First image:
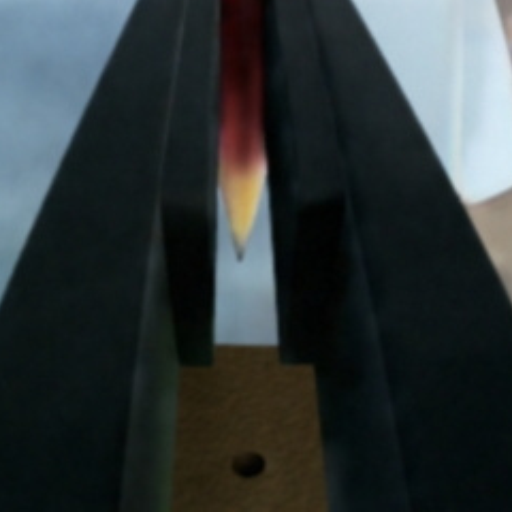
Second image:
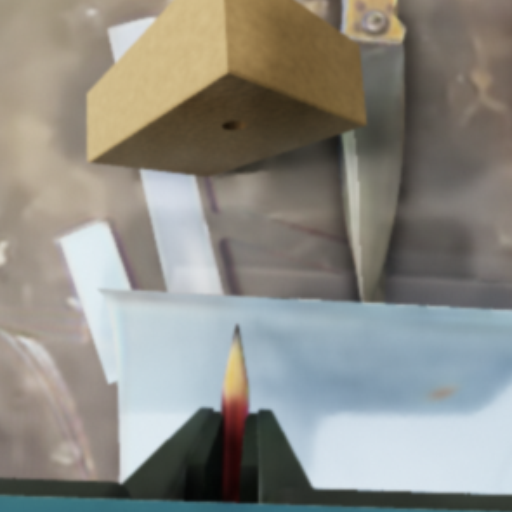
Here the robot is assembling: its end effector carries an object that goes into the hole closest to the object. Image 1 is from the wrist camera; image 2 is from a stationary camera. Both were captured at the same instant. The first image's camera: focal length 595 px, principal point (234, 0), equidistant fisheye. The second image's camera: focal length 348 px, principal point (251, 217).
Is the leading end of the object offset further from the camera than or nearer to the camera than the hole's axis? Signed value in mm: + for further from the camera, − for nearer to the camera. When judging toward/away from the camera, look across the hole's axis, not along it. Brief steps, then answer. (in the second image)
The second image: leading end at (237, 324), hole at (234, 125)
The first image: leading end at (240, 261), hole at (248, 464)
Let g be the gap along the axis, d the offset away from the second image's camera, and s the offset to the right in the second image
s ≈ -2.1 mm
In the second image it looks 51.2 mm out along the axis: 0.94 g + 0.35 d = 51.2
In the first image it looks 30.6 mm out along the axis: 0.54 g + 0.83 d + 0.11 s = 30.6
Solving: g = 53.6 mm, d = 2.3 mm
Final answer: 2.3
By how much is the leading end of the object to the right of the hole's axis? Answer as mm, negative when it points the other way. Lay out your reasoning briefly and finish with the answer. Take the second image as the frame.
Leading end at (237, 324), hole at (234, 125)
Gap along the axis ≈ 53.8 mm
Pushed straight in, it lands at (226, 128)
Its miss has a component of 7.6 px to the left
Scale that way ≈ 3.6 px/mm
Offset = 7.6 / 3.6 = 2.1 mm
Final answer: -2.1
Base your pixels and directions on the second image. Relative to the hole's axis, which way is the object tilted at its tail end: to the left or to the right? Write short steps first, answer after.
Leading end at (237, 324)
30 mm back along its center line: (234, 442)
If it were straight, that would be at (243, 442)
The difference has a component of 9.4 px to the left
At about 3.88 px/mm, that's 9.4 / 3.88 = 2.4 mm
Its tail end leans asin(2.4 / 30) = 5° that way, so its leading end points to the right
Final answer: left
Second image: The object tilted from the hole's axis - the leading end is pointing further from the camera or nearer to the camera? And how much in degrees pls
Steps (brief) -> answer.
Leading end at (237, 324)
30 mm back along its center line: (234, 442)
If it were straight, that would be at (243, 442)
The difference has a component of 0.6 px further from the camera
At about 2.12 px/mm, that's 0.6 / 2.12 = 0.3 mm
Its tail end leans asin(0.3 / 30) = 1° that way, so its leading end points nearer to the camera
Final answer: nearer, 1 degree
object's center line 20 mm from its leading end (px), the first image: (241, 143)
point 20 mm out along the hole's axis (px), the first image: (241, 408)
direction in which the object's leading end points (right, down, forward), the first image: [-0.01, 0.98, 0.21]
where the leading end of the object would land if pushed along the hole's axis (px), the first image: (259, 456)
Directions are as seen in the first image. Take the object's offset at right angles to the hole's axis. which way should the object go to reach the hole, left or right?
left
